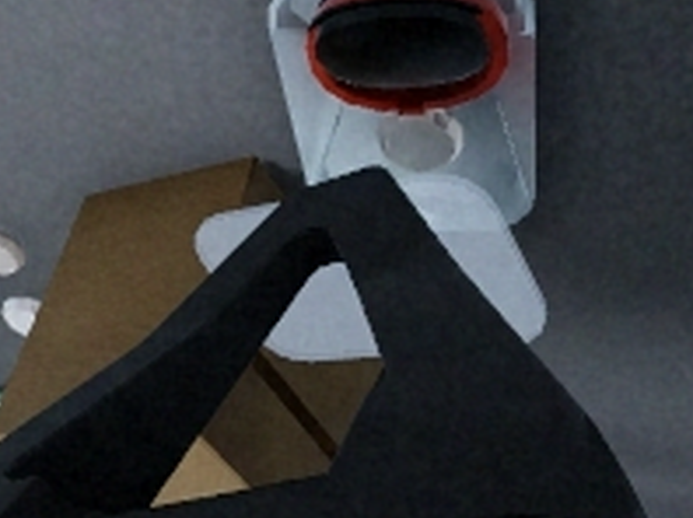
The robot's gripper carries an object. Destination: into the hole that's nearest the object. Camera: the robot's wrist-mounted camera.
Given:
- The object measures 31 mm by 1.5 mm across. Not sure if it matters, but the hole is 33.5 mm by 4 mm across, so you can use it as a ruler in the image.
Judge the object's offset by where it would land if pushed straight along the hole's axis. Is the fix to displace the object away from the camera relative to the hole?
Yes

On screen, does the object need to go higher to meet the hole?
No

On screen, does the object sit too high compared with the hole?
Yes

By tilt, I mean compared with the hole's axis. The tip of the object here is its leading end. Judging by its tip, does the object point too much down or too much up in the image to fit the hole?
up

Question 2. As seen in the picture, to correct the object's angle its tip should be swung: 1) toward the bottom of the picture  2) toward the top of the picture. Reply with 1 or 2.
1

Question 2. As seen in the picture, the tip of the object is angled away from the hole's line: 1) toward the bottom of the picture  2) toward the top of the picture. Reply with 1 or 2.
2

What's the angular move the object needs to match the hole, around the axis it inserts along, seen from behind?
7 degrees counterclockwise

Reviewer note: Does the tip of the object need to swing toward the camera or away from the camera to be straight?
The tip needs to swing 6° toward the camera.
